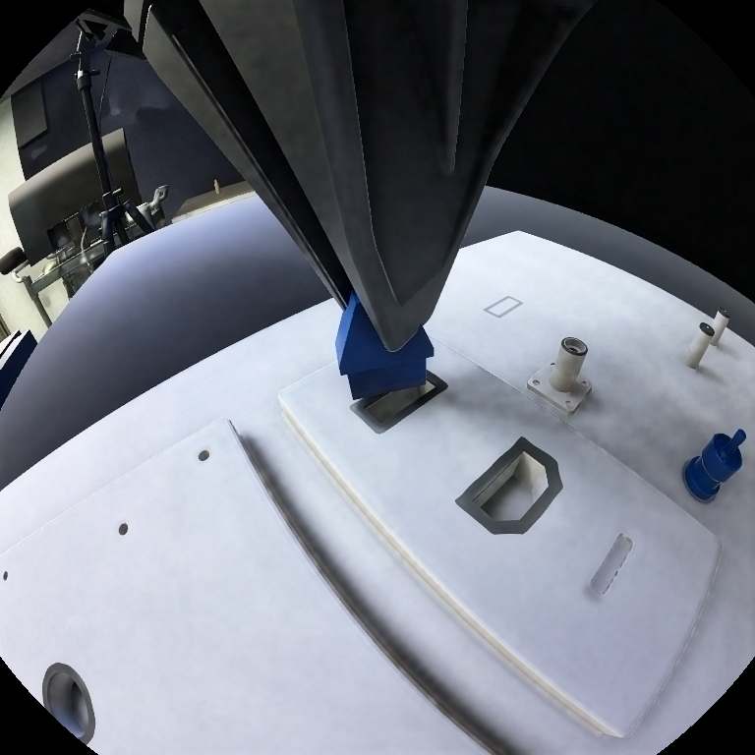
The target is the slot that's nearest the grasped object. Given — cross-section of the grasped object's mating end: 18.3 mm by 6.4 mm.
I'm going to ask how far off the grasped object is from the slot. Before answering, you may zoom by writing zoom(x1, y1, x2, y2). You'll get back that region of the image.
zoom(290, 310, 470, 490)
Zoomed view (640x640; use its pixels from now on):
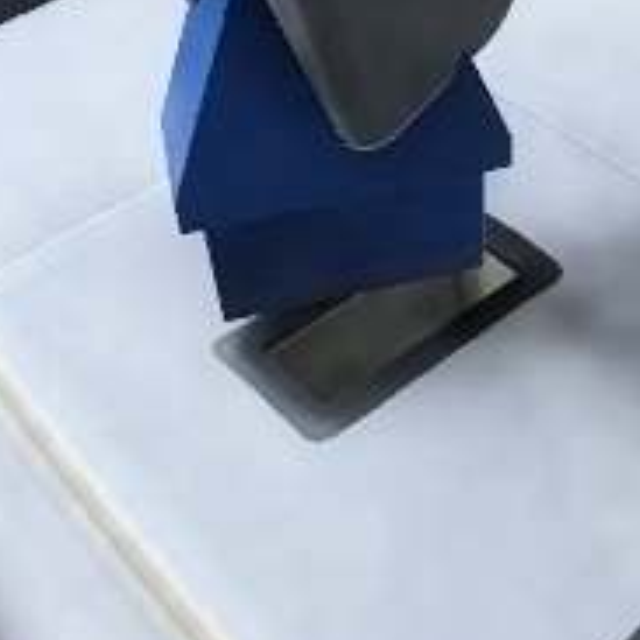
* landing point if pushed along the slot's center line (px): [349, 309]
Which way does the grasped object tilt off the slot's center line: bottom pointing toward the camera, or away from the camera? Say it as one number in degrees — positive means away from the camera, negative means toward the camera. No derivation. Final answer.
0.3
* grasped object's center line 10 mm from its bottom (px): [333, 150]
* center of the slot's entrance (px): [394, 308]
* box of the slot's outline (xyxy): [256, 222, 526, 407]
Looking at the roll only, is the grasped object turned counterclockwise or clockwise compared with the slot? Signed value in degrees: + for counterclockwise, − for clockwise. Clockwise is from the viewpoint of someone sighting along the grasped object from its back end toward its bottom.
-26.2
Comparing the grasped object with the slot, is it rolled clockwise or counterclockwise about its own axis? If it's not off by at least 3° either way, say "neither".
clockwise
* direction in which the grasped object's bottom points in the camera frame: [0.10, 0.73, 0.67]
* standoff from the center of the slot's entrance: 4.7 mm
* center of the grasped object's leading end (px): [345, 262]
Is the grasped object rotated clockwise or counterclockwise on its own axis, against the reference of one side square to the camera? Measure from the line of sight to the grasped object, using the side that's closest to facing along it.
counterclockwise
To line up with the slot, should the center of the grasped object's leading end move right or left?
right
